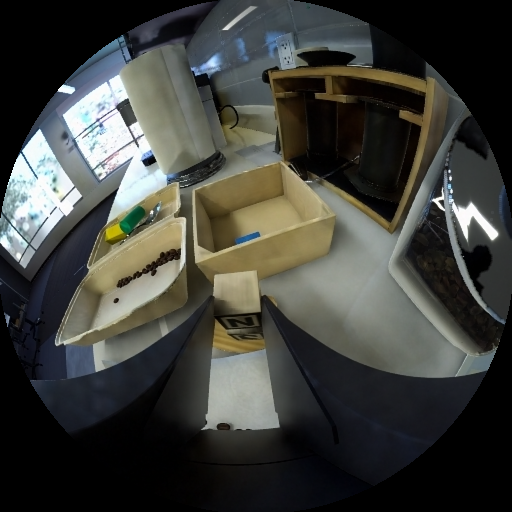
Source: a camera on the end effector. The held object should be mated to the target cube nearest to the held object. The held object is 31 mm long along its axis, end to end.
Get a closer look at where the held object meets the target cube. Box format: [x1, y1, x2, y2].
[190, 250, 290, 350]
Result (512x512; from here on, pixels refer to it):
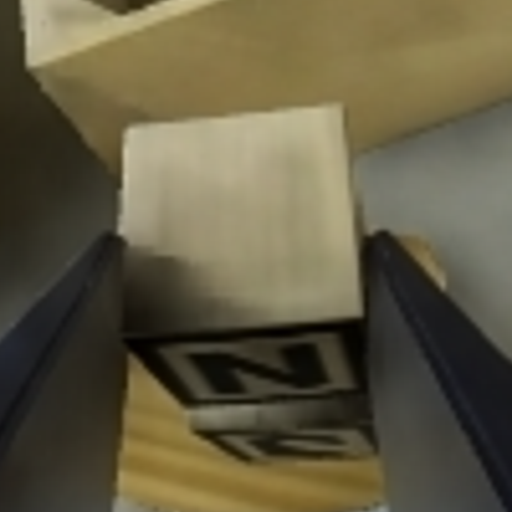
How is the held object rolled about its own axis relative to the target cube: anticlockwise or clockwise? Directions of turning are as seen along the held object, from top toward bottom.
Anticlockwise
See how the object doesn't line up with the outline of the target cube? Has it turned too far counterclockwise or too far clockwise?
counterclockwise
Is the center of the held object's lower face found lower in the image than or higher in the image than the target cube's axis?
Higher
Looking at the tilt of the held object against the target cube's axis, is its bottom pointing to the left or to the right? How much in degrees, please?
Left, 5 degrees
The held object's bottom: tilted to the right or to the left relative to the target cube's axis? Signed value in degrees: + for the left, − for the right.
5
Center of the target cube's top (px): [277, 336]
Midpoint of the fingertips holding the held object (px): [235, 252]
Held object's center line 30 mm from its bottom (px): [238, 217]
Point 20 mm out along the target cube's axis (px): [240, 294]
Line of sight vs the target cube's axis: 22 degrees
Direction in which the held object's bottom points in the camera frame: [0.09, 0.63, 0.77]
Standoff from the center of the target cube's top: 5 mm
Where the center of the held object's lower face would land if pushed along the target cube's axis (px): [284, 320]
